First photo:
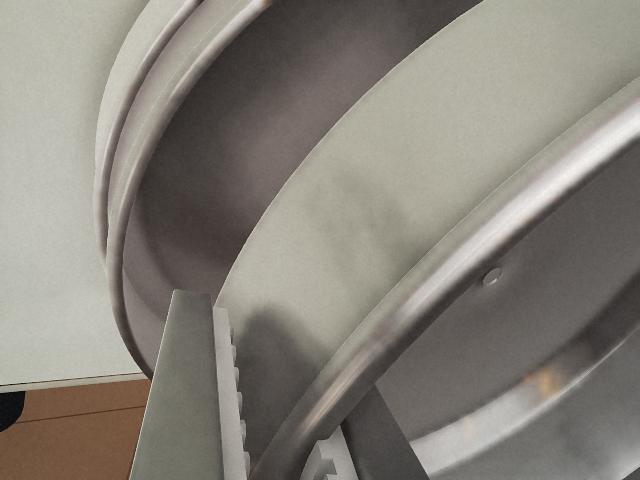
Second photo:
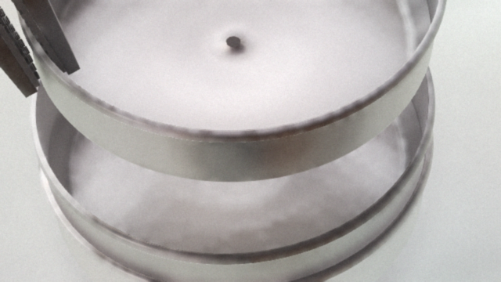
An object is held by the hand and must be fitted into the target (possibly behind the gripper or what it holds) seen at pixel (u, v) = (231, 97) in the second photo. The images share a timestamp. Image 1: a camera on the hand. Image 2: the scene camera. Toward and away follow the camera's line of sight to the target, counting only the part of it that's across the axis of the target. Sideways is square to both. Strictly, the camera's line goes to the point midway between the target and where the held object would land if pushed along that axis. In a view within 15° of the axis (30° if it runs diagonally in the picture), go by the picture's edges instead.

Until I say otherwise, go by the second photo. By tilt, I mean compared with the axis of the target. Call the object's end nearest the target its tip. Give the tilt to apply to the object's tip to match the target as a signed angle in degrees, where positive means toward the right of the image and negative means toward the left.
+1.7°
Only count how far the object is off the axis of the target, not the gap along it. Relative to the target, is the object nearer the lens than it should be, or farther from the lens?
Farther
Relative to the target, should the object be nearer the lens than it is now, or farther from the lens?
Nearer
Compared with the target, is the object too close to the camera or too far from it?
Too far
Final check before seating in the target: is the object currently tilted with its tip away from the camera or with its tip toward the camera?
It is tilted with its tip 1.6° away from the camera.
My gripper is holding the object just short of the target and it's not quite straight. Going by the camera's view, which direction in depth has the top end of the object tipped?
Toward the camera
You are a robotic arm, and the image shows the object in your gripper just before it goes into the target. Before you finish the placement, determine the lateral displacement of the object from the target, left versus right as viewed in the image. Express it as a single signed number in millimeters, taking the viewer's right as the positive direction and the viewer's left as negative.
+2.1 mm
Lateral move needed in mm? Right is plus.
-2.1 mm
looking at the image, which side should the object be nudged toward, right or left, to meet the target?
left
